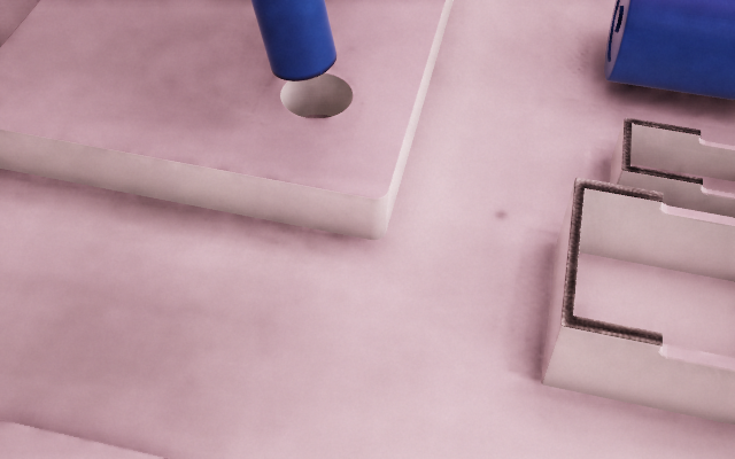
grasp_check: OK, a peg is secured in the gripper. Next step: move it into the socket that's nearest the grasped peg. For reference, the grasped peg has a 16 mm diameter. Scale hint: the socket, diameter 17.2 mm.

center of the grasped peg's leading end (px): (304, 62)
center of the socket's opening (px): (316, 94)
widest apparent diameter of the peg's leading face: 67 px
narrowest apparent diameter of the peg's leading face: 37 px
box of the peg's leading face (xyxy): [271, 43, 337, 82]
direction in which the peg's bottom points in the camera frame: [0.16, 0.70, 0.70]
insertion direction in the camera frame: [-0.03, 0.67, 0.74]
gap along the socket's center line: 8 mm
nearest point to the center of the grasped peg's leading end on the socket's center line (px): (316, 68)
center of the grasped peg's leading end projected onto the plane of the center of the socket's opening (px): (304, 88)
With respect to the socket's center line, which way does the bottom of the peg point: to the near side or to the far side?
near side
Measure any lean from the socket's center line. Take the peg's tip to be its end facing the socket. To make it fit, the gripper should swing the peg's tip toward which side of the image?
Left
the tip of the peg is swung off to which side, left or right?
right
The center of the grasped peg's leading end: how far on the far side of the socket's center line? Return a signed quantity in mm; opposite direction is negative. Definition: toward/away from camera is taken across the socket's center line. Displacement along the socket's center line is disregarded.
+2
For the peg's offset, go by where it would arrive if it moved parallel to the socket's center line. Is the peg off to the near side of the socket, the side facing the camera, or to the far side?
far
